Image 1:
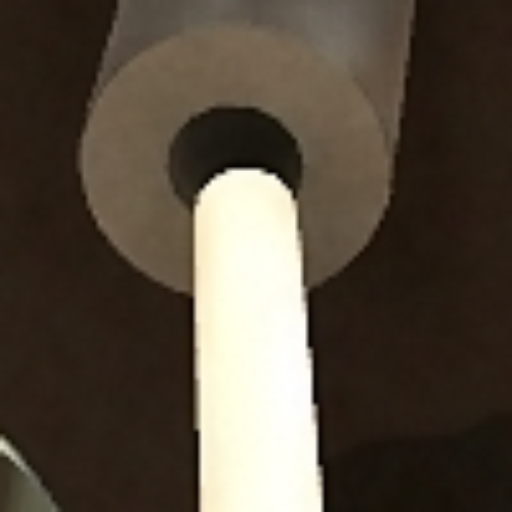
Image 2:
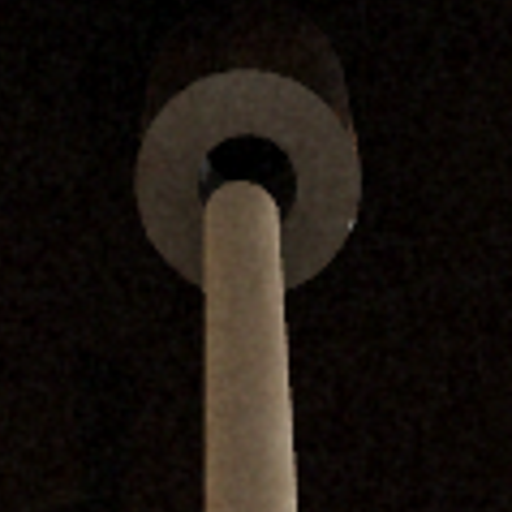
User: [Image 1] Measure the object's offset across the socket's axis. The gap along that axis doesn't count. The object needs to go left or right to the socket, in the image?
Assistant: Left
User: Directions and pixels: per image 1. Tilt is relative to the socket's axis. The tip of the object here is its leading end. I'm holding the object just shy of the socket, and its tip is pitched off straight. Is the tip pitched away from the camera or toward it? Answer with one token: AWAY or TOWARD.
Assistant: AWAY
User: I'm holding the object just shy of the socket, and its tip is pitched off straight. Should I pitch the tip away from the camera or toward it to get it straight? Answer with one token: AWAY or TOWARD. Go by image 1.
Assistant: TOWARD
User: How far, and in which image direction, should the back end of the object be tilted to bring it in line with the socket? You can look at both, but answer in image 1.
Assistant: 6° to the left
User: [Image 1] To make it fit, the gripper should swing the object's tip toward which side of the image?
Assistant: Right
